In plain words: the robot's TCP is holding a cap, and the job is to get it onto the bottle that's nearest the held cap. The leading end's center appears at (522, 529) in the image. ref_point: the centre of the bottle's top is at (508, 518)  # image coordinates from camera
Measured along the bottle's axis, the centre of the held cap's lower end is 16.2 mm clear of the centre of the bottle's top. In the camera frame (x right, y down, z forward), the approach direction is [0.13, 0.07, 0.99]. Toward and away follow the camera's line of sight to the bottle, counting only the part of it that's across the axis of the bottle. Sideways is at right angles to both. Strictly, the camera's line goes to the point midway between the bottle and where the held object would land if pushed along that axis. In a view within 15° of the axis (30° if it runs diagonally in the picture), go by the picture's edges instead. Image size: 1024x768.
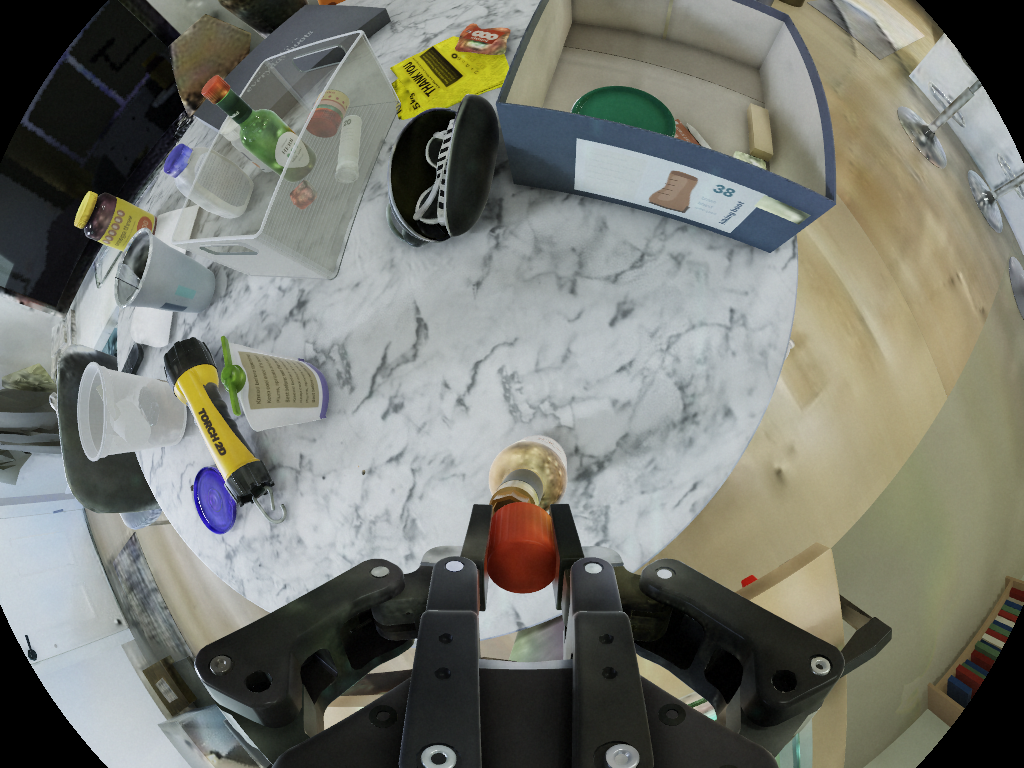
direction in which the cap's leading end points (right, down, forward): [0.03, -0.17, 0.98]

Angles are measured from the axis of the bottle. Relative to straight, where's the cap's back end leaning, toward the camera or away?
It's leaning away from the camera.

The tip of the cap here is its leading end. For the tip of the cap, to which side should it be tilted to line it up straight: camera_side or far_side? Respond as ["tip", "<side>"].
["tip", "far_side"]

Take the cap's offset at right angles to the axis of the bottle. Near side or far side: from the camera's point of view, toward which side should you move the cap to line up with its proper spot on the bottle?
Far side

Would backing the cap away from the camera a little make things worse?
No
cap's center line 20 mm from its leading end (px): (521, 562)
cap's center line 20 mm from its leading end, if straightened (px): (515, 548)

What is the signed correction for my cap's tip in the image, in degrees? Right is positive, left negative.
10°

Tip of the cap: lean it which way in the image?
Right
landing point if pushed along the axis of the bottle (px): (526, 517)
